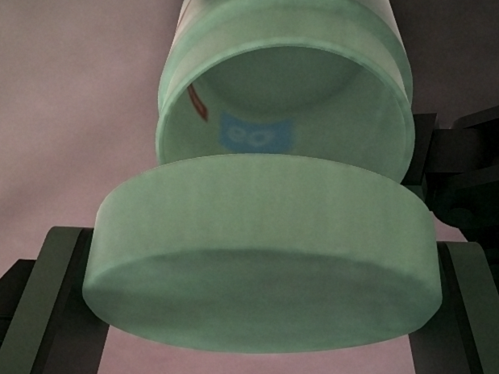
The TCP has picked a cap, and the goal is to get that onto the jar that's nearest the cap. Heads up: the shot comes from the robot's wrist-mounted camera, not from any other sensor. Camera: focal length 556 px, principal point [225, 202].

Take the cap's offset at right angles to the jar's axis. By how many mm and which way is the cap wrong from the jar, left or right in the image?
3.5 mm left

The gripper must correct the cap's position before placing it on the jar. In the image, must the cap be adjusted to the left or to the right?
To the right

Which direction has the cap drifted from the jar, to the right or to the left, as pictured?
It has drifted to the left.

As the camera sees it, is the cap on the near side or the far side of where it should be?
the far side

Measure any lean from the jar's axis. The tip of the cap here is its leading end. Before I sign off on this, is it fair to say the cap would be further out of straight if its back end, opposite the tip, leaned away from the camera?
Yes

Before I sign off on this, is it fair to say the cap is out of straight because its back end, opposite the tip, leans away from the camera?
Yes
